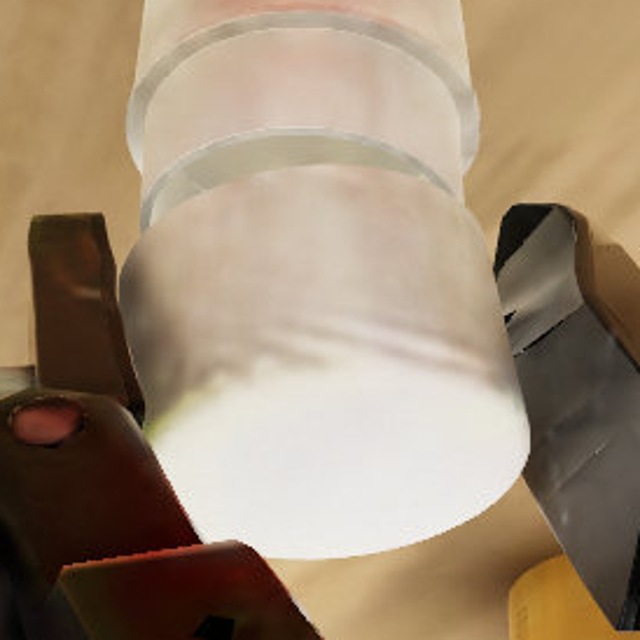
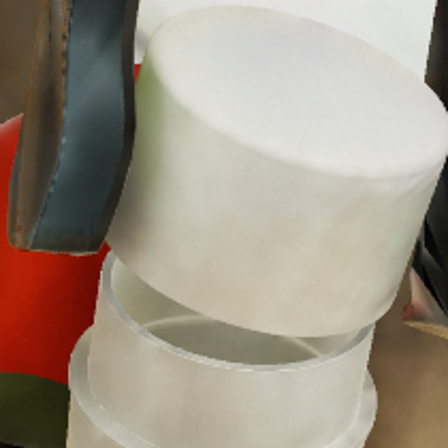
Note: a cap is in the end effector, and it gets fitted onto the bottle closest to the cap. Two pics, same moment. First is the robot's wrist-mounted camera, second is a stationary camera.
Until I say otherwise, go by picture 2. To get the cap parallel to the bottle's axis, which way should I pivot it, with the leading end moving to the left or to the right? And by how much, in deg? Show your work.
Leading end at (248, 242)
20 mm back along its center line: (305, 78)
If it were straight, that would be at (274, 72)
The difference has a component of 31.7 px to the right
At about 10.07 px/mm, that's 31.7 / 10.07 = 3.1 mm
Its back end leans asin(3.1 / 20) = 9° that way, so its leading end points to the left
Answer: 9 deg right
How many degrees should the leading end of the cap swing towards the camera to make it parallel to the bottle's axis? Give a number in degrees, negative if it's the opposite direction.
-1
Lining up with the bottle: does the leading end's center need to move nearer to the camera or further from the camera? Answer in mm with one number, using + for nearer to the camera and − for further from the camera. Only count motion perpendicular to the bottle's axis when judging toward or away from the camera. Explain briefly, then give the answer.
Picture 2: leading end at (248, 242), bottle at (240, 286)
Picture 1: leading end at (300, 278), bottle at (298, 235)
Let g be the gap along the axis, d the offset away from picture 2's camera, and s the offset to the right in picture 2
s ≈ 0.1 mm
In picture 2 it looks 4.7 mm out along the axis: 0.84 g + 0.54 d = 4.7
In picture 1 it looks 3.9 mm out along the axis: 0.78 g - 0.59 d + 0.2 s = 3.9
Solving: g = 5.3 mm, d = 0.4 mm
Answer: 0.4
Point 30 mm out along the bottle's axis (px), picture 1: (293, 525)
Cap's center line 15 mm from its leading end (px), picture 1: (325, 424)
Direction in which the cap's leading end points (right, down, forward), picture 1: [0.00, -0.75, 0.66]
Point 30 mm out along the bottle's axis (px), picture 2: (279, 32)
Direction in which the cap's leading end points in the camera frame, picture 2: [-0.33, 0.81, 0.48]
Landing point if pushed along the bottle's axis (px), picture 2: (241, 284)
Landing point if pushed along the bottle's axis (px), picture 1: (301, 232)
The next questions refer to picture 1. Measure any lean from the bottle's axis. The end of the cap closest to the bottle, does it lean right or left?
It leans left.
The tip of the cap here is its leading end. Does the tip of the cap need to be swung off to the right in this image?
Yes.
